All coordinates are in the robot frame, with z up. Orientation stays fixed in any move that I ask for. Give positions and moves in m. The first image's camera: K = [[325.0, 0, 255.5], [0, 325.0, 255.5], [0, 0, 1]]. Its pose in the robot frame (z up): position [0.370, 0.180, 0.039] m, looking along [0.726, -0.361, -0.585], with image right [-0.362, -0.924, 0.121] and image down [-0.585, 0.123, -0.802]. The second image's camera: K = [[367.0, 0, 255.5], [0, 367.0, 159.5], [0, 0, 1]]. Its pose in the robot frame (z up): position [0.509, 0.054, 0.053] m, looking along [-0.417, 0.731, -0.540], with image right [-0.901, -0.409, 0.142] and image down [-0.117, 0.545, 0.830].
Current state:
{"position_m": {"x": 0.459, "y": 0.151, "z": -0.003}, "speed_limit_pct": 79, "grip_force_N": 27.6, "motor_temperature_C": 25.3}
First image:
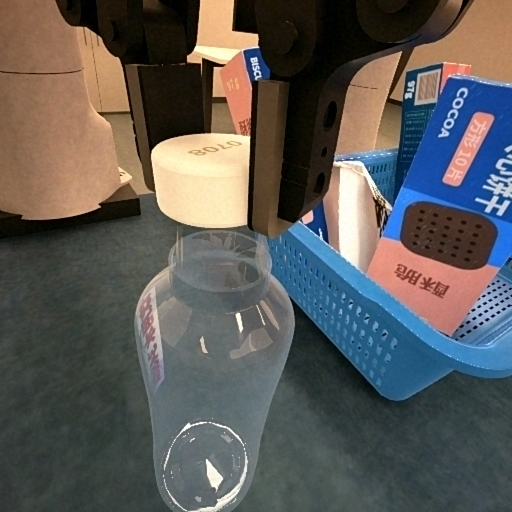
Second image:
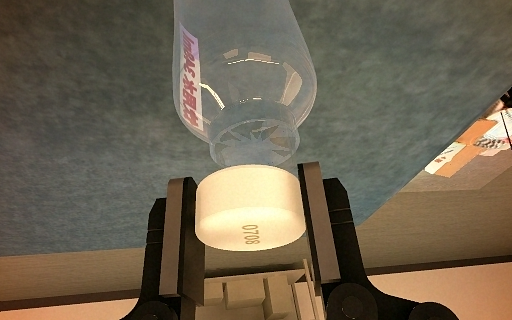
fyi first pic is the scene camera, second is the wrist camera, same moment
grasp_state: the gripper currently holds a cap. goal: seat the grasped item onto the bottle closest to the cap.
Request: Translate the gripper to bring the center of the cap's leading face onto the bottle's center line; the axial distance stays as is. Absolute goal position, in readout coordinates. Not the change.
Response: {"x": 0.454, "y": 0.150, "z": -0.003}

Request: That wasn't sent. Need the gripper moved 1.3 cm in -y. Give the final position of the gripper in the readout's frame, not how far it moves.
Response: {"x": 0.459, "y": 0.138, "z": -0.003}
